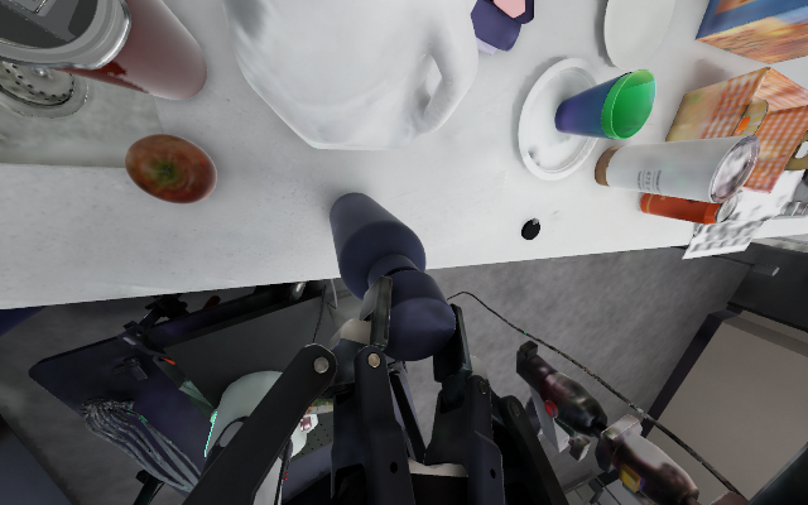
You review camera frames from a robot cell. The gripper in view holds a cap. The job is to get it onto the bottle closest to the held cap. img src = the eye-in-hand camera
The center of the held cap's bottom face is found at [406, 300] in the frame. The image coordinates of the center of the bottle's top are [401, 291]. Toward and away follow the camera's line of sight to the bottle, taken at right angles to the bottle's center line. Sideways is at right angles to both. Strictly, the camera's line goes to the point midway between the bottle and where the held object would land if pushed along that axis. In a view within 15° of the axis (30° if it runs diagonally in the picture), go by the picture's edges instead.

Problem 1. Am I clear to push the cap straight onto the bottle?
No. Swing the cap's back end 9° right, pivoting on its leading end. Move the cap 1.8 mm away from the camera. Then push it straight on.

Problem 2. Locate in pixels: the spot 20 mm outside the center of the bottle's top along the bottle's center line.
[412, 309]

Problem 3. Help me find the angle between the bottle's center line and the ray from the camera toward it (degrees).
36

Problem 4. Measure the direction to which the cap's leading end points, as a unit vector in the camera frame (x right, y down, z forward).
[-0.18, -0.41, 0.90]

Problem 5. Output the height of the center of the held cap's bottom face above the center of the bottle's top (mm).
12.3

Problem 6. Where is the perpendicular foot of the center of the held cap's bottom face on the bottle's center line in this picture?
[407, 302]

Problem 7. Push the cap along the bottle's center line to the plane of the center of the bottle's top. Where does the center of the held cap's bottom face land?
[400, 290]

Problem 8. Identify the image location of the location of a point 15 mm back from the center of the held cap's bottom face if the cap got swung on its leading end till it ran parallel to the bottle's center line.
[415, 314]
